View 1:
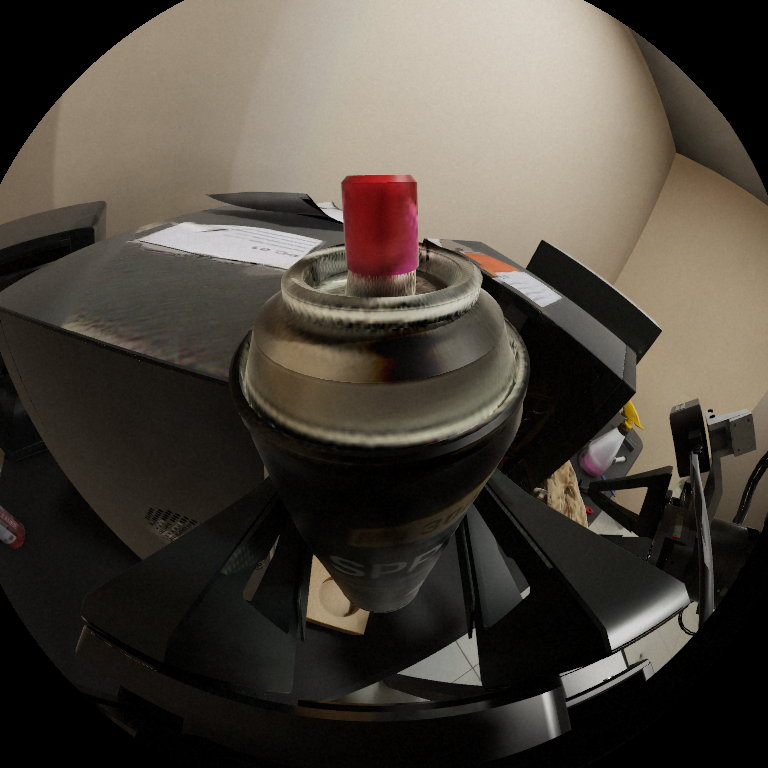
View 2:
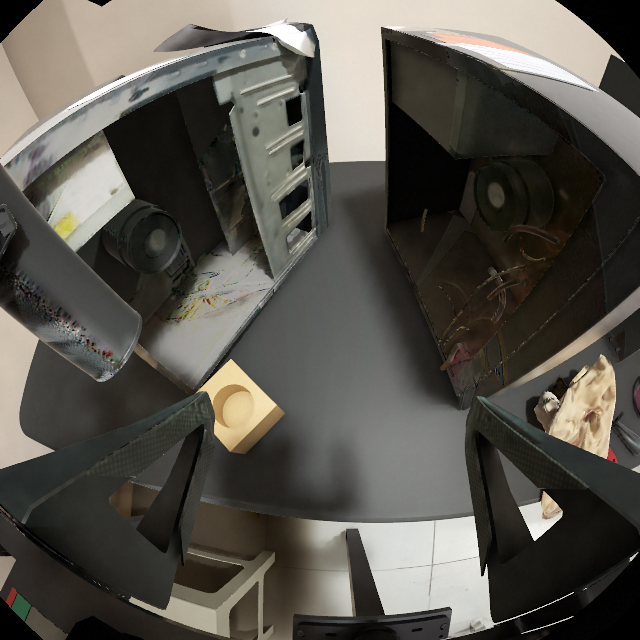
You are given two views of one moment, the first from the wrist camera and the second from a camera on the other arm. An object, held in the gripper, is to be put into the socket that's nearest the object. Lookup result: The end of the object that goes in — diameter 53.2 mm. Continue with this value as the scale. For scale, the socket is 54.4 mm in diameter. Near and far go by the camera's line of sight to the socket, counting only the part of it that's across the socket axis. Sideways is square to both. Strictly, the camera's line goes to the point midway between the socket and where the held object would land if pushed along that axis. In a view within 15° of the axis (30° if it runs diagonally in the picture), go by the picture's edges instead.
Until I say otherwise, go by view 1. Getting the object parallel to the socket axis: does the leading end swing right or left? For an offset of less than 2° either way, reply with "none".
left
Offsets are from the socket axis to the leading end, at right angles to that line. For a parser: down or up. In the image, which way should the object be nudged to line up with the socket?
up
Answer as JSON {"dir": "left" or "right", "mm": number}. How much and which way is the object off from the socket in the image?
{"dir": "left", "mm": 11.3}
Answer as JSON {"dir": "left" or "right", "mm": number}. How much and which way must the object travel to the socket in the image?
{"dir": "right", "mm": 11.3}
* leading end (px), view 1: (380, 571)
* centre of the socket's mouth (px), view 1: (341, 595)
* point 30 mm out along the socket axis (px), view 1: (346, 592)
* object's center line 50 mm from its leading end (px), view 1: (380, 549)
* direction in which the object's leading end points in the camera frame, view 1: [-0.01, 0.75, 0.66]
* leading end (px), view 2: (116, 345)
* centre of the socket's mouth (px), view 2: (232, 405)
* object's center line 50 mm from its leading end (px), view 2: (59, 300)
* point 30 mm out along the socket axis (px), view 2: (223, 400)
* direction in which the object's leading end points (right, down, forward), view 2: [0.32, 0.56, 0.76]
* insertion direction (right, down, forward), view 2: [0.06, 0.47, 0.88]
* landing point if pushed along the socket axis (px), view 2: (220, 409)
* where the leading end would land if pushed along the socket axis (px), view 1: (331, 604)
